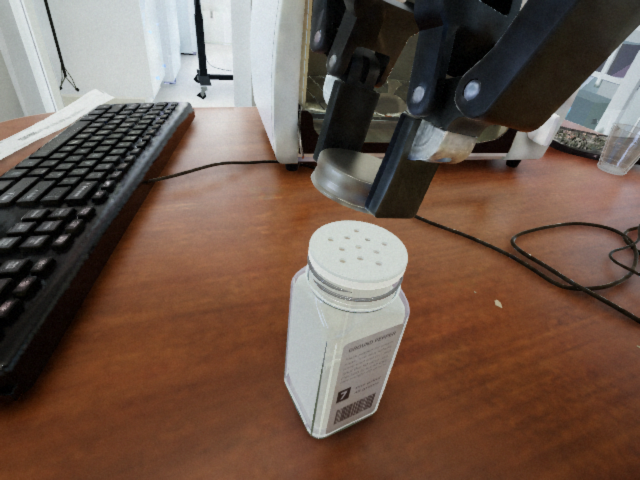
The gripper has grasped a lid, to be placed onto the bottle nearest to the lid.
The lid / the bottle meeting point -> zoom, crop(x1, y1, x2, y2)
crop(290, 150, 470, 330)
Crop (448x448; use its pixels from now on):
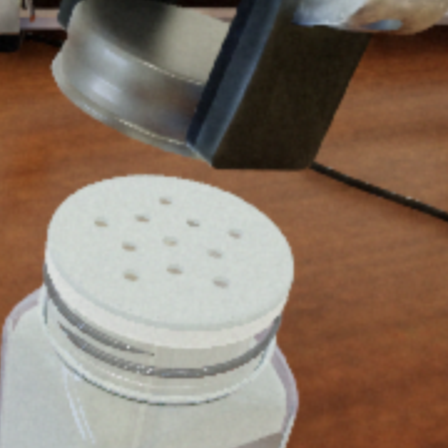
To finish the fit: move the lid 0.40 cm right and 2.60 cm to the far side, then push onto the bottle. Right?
No. That move goes the wrong way. Swing the lid's back end 9° left and 8° to the near side, pivoting on its bottom. Shift the lid 0.40 cm right and 2.60 cm to the near side. Then guide it straight on.
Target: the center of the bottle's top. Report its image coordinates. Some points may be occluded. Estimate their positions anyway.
(171, 241)
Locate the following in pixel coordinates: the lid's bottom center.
(172, 104)
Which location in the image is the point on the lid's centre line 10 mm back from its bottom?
(191, 51)
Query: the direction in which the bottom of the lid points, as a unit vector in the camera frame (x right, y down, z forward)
[-0.28, 0.84, 0.47]
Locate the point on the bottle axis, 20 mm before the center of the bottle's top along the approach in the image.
(192, 132)
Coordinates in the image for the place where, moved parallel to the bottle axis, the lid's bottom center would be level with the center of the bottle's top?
(163, 155)
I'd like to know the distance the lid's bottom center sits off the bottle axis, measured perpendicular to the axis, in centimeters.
2.63
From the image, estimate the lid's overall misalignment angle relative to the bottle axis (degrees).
12
